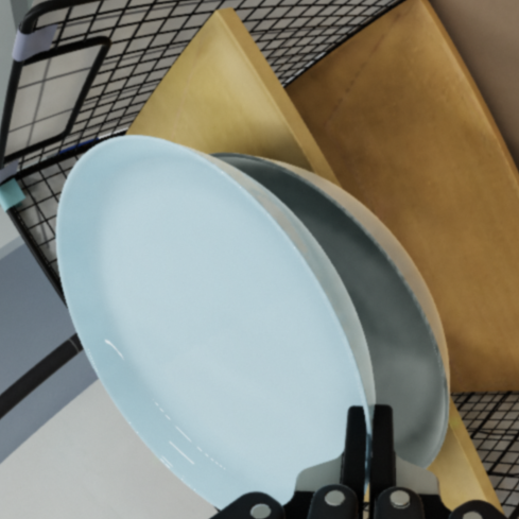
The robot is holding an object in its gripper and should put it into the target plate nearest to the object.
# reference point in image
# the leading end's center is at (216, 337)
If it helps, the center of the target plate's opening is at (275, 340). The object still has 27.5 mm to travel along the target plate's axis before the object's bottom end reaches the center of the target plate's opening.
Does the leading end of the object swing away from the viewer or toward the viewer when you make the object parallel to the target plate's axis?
toward

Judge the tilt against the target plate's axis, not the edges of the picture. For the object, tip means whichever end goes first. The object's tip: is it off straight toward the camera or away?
Away, by 8°.

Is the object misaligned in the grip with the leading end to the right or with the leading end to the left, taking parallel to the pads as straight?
right
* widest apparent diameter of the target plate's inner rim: 382 px
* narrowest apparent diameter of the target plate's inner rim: 207 px
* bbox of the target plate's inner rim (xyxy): [153, 156, 444, 481]
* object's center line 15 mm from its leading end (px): (190, 354)
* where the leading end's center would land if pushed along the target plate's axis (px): (260, 303)

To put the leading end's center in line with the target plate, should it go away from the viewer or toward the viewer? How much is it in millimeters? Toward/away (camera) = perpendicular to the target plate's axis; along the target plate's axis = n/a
away, 9.8 mm

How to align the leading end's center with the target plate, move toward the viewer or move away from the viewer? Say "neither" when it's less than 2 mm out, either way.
away

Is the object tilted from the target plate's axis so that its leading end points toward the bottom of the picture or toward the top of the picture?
down

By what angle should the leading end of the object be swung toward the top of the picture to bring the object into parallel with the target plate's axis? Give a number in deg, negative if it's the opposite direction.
3
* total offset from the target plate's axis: 20.0 mm
